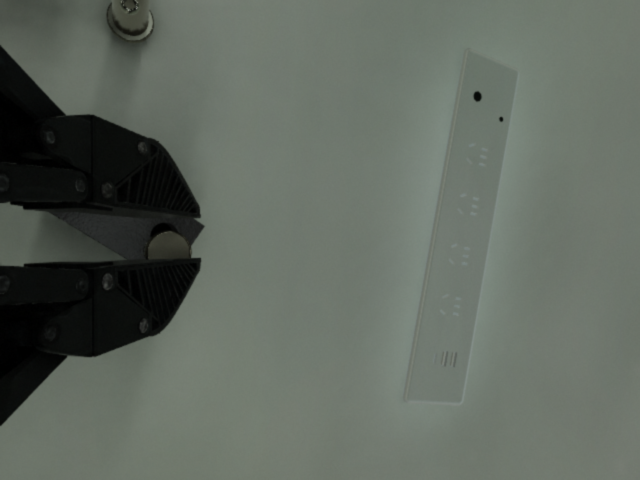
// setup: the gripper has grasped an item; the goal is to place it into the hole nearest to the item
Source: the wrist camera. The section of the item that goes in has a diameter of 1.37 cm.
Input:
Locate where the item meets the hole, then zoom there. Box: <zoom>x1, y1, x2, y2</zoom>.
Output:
<zoom>90, 200, 190, 300</zoom>
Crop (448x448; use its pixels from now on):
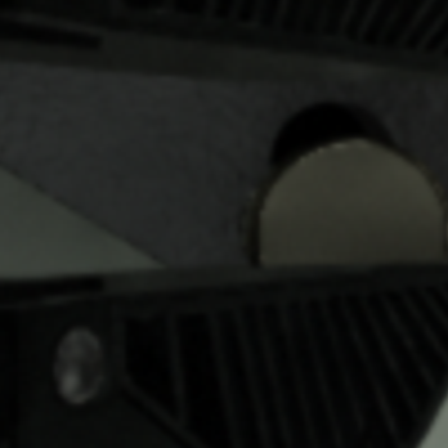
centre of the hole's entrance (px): (334, 161)
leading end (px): (299, 229)
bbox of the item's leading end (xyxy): [237, 171, 359, 287]
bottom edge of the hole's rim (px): (335, 221)
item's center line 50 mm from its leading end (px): (339, 232)
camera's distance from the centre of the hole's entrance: 26.1 cm
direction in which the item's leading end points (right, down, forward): [-0.40, 0.02, 0.91]

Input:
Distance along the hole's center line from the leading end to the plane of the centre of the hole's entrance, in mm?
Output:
Hard to tell when looking along the axis: probably 0 to 10 mm. A look from the side would help.
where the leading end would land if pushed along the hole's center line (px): (297, 227)

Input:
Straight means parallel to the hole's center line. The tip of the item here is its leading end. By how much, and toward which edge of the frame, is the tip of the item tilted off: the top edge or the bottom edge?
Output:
3° toward the bottom edge

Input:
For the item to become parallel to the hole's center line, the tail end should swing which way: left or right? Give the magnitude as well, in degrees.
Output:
left, 1°

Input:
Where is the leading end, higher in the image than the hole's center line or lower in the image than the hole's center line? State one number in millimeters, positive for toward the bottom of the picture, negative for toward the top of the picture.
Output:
8
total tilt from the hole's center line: 4°
